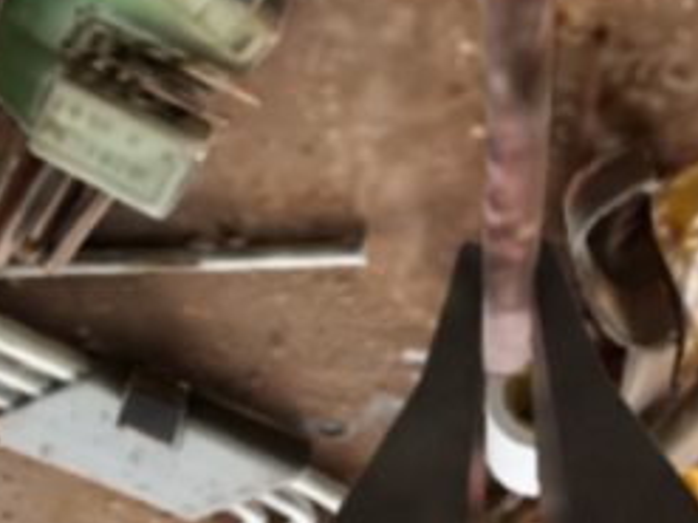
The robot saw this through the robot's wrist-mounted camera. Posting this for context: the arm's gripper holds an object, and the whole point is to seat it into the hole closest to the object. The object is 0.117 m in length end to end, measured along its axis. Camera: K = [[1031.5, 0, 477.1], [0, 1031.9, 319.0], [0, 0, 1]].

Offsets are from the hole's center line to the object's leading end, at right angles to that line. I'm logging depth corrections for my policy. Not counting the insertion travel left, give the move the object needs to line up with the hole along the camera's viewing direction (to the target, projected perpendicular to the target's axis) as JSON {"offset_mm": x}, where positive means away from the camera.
{"offset_mm": 5.4}

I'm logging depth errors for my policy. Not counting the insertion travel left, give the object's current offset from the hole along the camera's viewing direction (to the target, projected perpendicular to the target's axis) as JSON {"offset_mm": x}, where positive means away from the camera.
{"offset_mm": -5.4}

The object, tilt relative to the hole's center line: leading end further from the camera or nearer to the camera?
nearer

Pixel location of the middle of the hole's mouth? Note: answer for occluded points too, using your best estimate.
(541, 395)

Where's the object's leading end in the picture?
(504, 357)

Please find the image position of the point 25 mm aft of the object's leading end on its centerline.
(507, 290)

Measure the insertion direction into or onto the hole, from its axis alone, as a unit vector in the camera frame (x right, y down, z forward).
[0.01, 0.36, 0.93]

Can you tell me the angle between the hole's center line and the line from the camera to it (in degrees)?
17°

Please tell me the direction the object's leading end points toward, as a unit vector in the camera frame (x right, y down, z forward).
[0.01, 0.42, 0.91]

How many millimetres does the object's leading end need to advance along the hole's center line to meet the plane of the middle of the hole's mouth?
37.4 mm

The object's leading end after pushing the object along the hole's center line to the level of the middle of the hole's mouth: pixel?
(502, 417)
